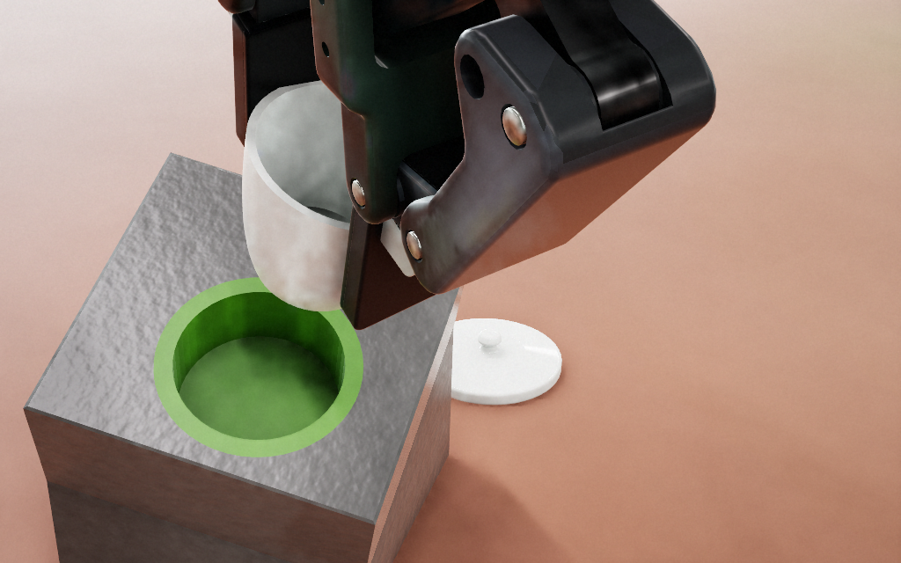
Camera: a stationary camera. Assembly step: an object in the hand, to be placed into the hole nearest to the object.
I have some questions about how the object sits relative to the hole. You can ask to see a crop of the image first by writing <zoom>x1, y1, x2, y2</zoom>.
<zoom>100, 60, 550, 510</zoom>
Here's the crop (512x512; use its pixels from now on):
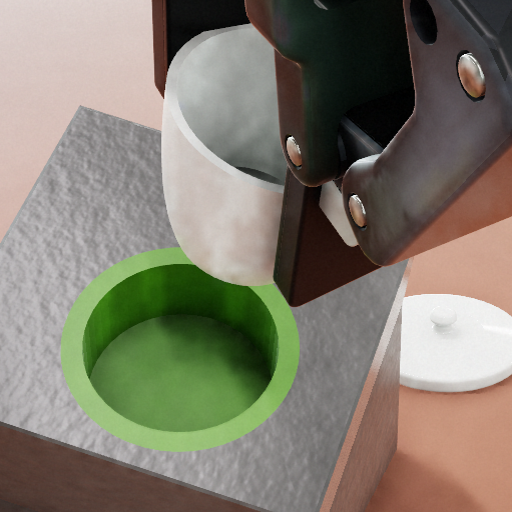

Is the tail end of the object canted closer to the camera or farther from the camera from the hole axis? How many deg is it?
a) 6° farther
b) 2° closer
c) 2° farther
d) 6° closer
a

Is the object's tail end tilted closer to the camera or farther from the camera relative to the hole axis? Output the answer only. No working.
farther

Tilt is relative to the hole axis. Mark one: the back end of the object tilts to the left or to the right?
right

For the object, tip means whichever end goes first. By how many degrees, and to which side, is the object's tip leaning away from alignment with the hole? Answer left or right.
10 degrees, left

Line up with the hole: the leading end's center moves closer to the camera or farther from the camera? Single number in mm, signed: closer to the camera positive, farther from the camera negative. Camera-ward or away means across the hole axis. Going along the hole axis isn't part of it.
5

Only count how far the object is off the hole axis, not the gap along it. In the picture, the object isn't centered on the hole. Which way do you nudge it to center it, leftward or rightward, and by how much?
Leftward, 11 mm

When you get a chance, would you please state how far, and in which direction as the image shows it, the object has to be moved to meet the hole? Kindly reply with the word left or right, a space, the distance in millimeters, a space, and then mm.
left 11 mm
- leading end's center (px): (241, 232)
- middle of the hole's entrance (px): (181, 344)
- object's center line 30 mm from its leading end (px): (278, 128)
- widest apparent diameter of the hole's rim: 197 px
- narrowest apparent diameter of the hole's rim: 167 px
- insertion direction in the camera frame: [-0.13, 0.56, 0.82]
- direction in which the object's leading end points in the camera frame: [-0.30, 0.62, 0.72]

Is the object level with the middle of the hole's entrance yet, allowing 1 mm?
no
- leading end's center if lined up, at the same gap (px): (182, 250)
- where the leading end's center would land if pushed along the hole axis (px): (234, 327)
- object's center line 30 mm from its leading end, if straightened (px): (247, 137)
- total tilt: 12°
